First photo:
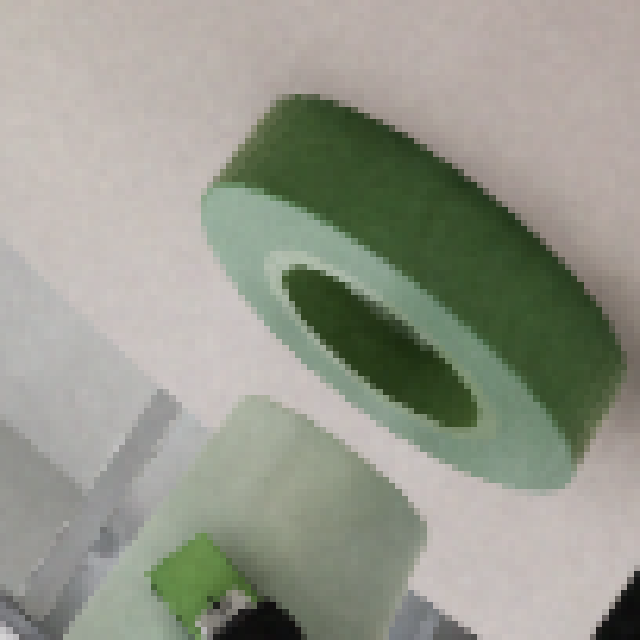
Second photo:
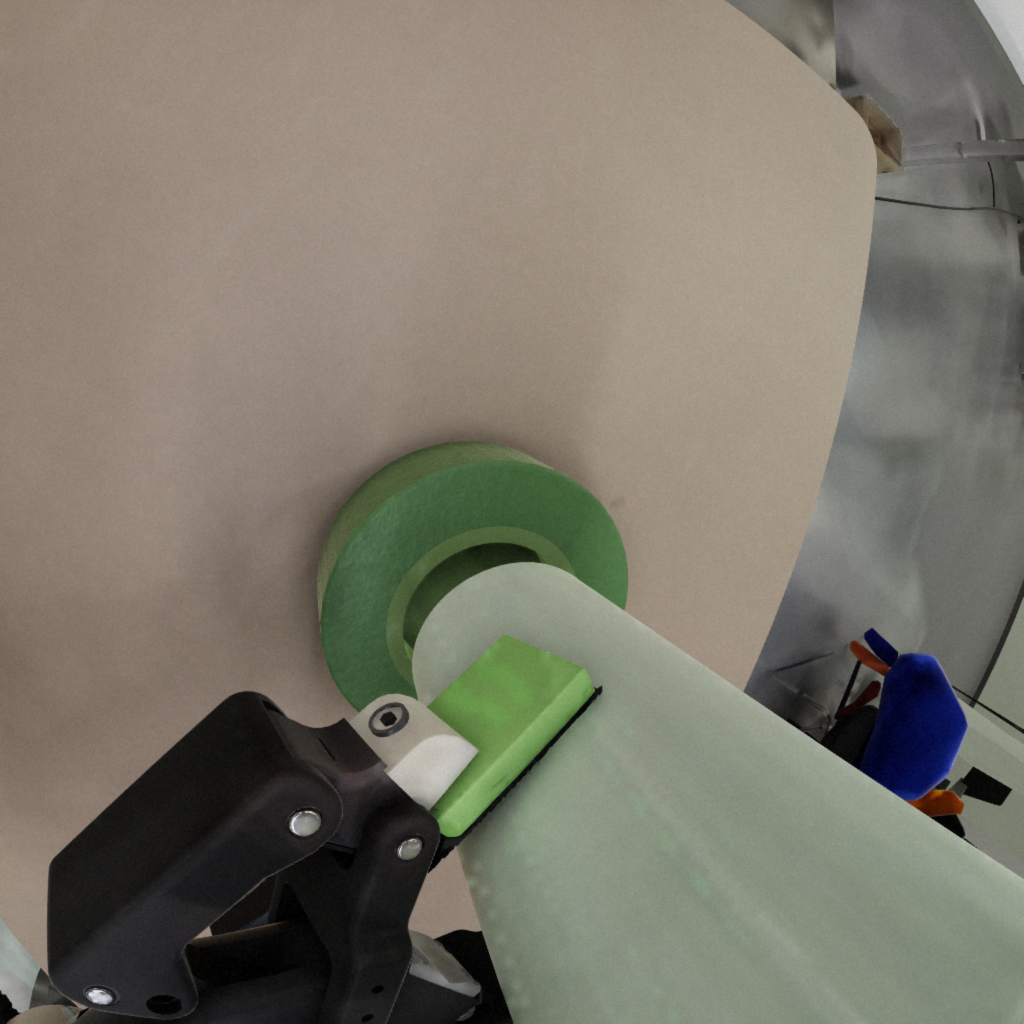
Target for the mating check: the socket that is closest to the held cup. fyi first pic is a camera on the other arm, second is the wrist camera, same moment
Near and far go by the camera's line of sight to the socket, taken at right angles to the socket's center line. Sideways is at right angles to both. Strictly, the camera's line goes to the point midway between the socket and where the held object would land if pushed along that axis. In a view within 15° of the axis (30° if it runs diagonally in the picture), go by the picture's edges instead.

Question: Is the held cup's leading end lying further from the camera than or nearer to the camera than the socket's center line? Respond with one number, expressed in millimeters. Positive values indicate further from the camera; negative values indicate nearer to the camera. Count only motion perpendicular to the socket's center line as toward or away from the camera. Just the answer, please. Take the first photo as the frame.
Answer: 11.1
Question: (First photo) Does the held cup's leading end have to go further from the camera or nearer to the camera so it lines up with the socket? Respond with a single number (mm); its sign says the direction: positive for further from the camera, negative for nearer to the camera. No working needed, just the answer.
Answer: -11.1
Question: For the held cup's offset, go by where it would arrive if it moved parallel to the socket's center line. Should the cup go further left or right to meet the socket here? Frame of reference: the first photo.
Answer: left
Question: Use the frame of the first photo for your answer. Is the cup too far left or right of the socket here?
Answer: right
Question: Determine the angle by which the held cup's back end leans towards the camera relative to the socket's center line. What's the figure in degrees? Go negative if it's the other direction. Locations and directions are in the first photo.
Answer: -1
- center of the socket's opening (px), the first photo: (379, 349)
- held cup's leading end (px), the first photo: (334, 467)
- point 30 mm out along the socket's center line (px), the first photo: (332, 423)
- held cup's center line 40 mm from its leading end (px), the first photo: (275, 570)
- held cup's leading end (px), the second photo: (508, 651)
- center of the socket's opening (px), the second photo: (488, 623)
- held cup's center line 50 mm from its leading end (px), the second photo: (576, 748)
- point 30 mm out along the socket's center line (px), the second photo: (515, 663)
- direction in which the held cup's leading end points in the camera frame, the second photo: [-0.35, -0.30, 0.89]
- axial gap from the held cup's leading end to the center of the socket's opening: 38.2 mm
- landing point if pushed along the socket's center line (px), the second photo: (474, 599)
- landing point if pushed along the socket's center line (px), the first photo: (392, 373)
